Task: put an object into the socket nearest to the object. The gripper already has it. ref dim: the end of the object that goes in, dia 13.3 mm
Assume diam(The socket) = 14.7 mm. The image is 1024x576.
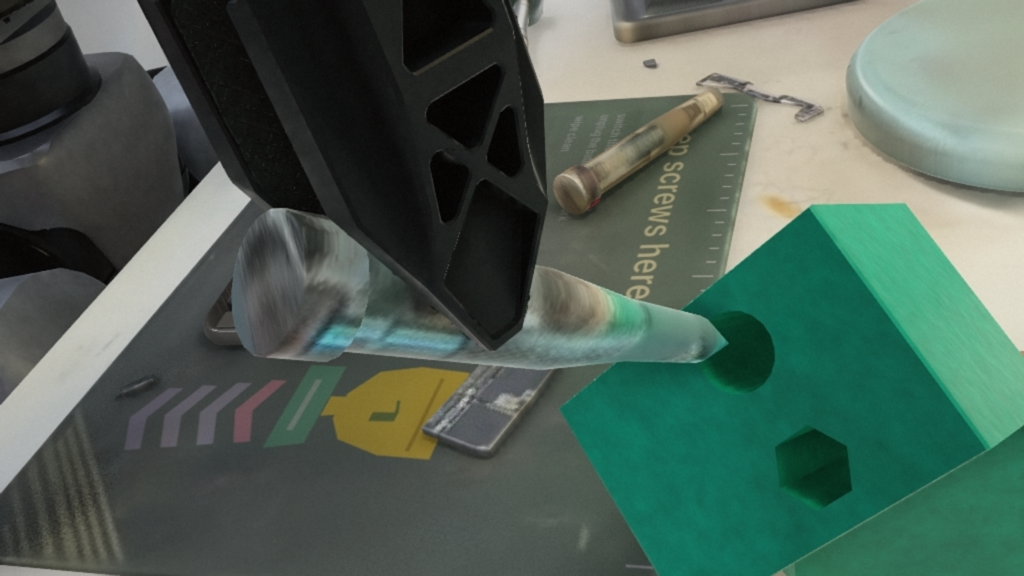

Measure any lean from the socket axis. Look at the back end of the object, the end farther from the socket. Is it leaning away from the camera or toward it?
Away
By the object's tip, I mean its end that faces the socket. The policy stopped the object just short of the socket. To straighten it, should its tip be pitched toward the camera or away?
Its tip should be pitched away from the camera.
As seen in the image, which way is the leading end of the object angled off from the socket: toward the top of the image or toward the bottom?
bottom
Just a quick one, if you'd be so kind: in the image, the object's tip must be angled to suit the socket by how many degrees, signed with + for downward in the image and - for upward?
-13°
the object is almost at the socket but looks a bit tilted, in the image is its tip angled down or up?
its tip is angled down.
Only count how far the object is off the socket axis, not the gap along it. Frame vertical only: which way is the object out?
Toward the top
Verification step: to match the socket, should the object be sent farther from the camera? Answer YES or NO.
YES
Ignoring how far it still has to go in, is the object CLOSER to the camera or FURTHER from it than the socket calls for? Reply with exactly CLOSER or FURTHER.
CLOSER
